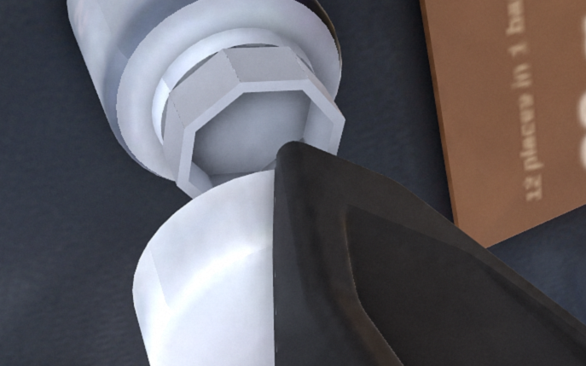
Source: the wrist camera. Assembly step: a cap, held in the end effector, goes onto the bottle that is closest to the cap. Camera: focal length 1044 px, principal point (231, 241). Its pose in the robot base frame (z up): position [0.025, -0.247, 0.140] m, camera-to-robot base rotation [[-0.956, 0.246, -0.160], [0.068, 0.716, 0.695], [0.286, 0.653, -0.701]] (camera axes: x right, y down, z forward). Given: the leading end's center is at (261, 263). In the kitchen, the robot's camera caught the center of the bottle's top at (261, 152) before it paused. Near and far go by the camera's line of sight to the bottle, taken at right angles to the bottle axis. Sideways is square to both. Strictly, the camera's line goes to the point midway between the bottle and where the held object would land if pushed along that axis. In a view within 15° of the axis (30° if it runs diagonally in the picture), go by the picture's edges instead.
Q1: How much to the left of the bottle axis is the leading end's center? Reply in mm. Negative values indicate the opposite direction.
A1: 5.3
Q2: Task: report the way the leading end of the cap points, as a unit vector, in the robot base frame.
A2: [-0.04, 0.00, -1.00]
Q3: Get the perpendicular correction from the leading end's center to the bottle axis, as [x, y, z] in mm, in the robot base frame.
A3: [-7.1, 5.3, 0.0]
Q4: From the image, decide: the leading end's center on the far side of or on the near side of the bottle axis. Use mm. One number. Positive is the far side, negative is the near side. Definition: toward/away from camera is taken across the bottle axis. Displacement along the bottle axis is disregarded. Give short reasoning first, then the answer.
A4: Leading end at (261, 263), bottle at (261, 152)
Gap along the axis ≈ 23.0 mm
Pushed straight on, it lands at (201, 132)
Its miss has a component of 45.0 px to the near side
Scale that way ≈ 6.38 px/mm
Offset = 45.0 / 6.38 = 7.1 mm
Final answer: -7.1
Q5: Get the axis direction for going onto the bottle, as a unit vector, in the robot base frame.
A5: [0.00, 0.00, -1.00]
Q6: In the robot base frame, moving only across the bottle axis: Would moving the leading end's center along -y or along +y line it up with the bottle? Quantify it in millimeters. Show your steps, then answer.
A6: Move right ≈ 5.3 mm, along [-0.96, -0.28, 0.00]
Move to the far side ≈ 7.1 mm, along [-0.28, 0.96, 0.00]
y: 5.3 × -0.28 + 7.1 × 0.96 = 5.3 mm
Final answer: +y, 5.3 mm
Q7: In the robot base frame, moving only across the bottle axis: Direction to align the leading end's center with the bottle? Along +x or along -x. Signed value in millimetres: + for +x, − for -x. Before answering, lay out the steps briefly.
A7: Move right ≈ 5.3 mm, along [-0.96, -0.28, 0.00]
Move to the far side ≈ 7.1 mm, along [-0.28, 0.96, 0.00]
x: 5.3 × -0.96 + 7.1 × -0.28 = -7.1 mm
Final answer: -7.1
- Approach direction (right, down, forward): [-0.29, -0.65, 0.70]
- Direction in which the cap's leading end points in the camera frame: [-0.25, -0.67, 0.70]
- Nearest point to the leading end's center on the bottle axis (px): (327, 281)
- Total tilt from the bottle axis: 2 degrees
